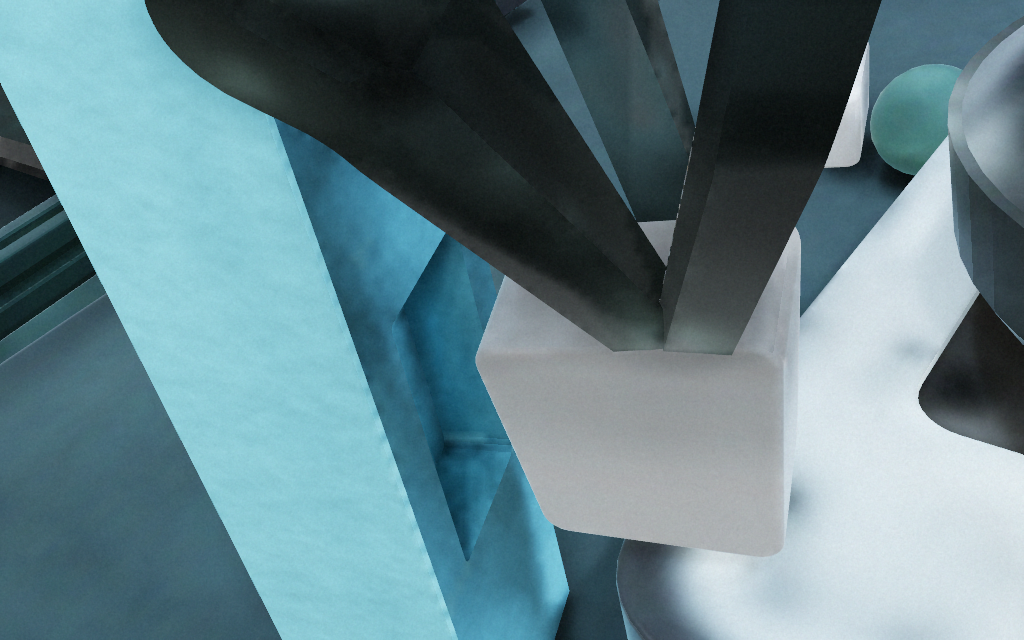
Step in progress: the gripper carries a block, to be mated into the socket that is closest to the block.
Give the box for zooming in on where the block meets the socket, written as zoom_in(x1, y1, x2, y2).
zoom_in(310, 20, 930, 640)
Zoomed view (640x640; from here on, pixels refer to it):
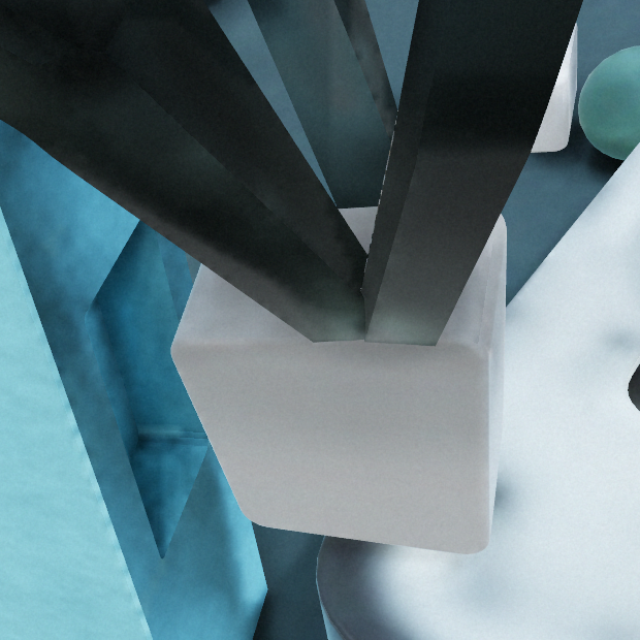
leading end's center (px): (228, 376)
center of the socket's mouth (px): (155, 389)
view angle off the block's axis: 69.4°
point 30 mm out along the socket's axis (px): (368, 401)
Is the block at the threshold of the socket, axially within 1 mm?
no
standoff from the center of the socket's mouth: 11.0 mm
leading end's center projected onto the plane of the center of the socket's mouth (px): (152, 372)
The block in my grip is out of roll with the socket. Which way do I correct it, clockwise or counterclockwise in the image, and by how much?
Clockwise, by 10.1°.
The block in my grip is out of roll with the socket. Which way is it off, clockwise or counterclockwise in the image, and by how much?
Counterclockwise, by 10.1°.
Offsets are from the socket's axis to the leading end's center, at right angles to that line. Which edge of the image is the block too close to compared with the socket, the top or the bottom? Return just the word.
top
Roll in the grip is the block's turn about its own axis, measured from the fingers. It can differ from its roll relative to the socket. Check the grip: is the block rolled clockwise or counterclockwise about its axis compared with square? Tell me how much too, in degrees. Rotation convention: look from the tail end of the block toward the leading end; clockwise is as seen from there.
counterclockwise, 8.6°
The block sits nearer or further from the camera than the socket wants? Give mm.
Nearer, 1.3 mm.
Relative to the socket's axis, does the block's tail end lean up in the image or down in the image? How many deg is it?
up, 0.5°
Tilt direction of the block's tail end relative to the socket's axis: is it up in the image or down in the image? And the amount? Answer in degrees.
up, 0.5°
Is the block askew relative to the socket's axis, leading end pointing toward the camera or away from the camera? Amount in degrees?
away, 2.0°
